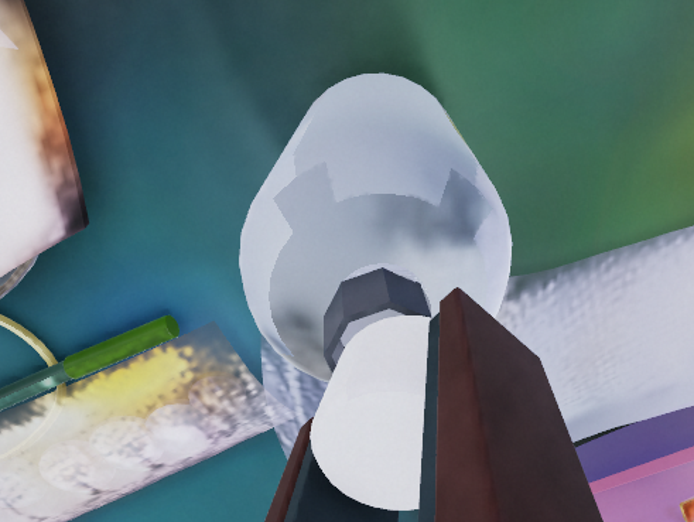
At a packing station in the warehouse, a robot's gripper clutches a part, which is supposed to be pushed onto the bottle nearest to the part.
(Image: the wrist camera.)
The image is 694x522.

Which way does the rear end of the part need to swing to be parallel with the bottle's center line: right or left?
right
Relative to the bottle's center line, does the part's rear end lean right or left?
left
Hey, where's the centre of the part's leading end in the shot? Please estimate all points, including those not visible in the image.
(412, 380)
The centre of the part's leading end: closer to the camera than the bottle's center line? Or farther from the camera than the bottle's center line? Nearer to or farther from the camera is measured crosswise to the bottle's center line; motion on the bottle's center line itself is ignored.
farther
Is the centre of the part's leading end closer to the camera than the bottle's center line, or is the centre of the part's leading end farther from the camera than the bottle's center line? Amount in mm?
2.0 mm farther
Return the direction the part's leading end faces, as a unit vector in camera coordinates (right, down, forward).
[0.04, -0.48, 0.87]
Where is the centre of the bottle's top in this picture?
(385, 354)
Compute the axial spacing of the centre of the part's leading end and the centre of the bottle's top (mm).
7.0
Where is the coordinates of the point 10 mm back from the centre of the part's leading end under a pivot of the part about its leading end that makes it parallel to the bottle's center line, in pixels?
(420, 415)
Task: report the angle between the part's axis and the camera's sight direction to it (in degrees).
37.7
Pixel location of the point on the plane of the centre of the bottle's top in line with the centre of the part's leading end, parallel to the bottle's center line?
(407, 358)
